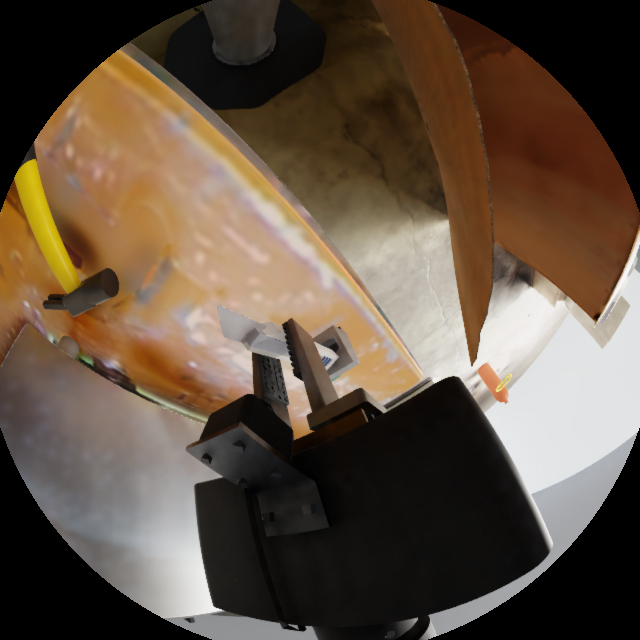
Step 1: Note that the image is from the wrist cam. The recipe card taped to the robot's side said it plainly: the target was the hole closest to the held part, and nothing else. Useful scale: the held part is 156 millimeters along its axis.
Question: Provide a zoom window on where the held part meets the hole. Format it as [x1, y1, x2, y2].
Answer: [270, 300, 370, 400]
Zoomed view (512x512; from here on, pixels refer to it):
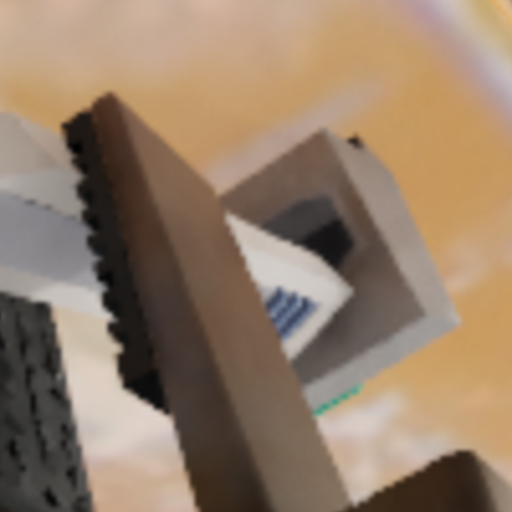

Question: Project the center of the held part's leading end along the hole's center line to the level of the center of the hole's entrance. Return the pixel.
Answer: [306, 310]

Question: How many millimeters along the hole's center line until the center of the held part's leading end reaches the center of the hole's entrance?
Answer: Can't tell exactly at this size: probably 0 to 15 mm. A closer look would help.

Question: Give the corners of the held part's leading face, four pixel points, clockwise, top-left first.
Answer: [319, 256], [354, 290], [289, 362], [255, 327]

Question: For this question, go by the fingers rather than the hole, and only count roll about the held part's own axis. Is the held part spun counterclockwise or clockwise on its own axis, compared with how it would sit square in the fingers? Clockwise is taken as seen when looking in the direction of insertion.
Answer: Counterclockwise

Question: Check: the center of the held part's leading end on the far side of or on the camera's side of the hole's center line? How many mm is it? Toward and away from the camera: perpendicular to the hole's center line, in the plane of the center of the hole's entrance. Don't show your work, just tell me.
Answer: Camera's side, 5.0 mm

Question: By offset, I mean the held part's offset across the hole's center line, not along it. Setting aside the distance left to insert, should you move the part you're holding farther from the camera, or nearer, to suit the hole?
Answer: Farther

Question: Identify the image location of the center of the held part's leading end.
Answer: [304, 309]

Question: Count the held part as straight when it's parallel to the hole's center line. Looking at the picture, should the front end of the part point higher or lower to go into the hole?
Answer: higher

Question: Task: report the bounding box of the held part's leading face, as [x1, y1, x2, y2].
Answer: [255, 256, 354, 362]

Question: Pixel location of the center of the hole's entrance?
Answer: [297, 247]
